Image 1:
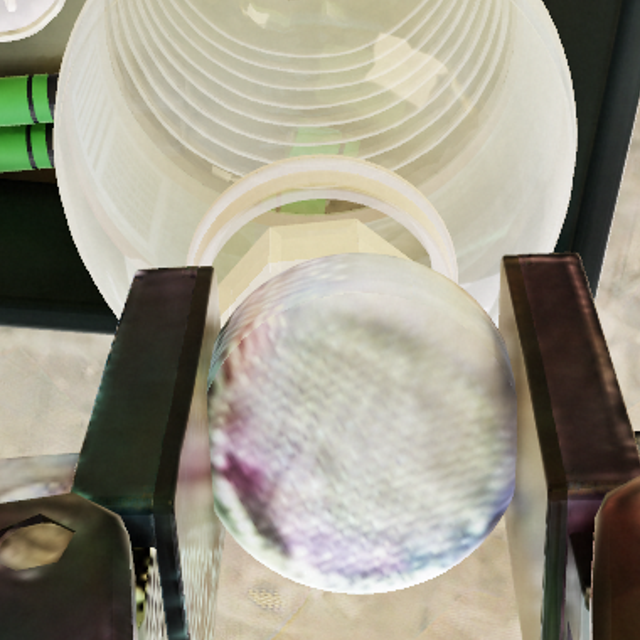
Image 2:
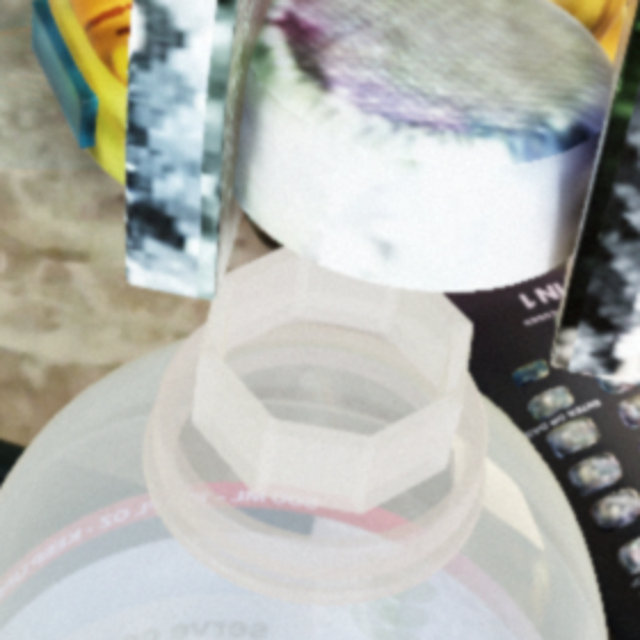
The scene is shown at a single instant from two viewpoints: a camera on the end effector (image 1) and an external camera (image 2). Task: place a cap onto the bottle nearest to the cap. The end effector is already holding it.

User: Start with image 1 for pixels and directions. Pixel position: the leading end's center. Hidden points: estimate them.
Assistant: (359, 402)
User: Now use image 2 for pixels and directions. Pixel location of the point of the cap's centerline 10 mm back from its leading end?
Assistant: (433, 58)
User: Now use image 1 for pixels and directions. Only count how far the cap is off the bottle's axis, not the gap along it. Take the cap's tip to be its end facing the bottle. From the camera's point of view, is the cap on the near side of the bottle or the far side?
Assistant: The near side.
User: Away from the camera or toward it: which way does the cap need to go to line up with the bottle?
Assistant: away
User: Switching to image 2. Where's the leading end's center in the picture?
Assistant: (410, 180)
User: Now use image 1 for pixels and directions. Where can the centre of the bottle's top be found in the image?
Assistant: (324, 353)
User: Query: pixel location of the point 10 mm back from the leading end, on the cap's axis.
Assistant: (360, 449)
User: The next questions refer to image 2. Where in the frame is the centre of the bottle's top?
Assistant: (337, 340)
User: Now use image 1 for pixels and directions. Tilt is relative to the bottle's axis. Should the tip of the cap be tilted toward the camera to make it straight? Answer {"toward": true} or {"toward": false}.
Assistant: {"toward": true}
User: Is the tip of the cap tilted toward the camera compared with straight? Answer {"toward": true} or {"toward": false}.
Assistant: {"toward": false}
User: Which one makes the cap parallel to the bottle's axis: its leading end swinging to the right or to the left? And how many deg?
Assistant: left, 1°
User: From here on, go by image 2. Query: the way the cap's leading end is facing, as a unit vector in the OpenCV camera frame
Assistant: [-0.11, 0.73, 0.67]
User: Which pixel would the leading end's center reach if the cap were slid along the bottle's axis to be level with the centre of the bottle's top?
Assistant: (382, 317)
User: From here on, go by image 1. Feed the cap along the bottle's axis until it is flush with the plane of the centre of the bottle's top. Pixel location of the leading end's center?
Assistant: (353, 320)
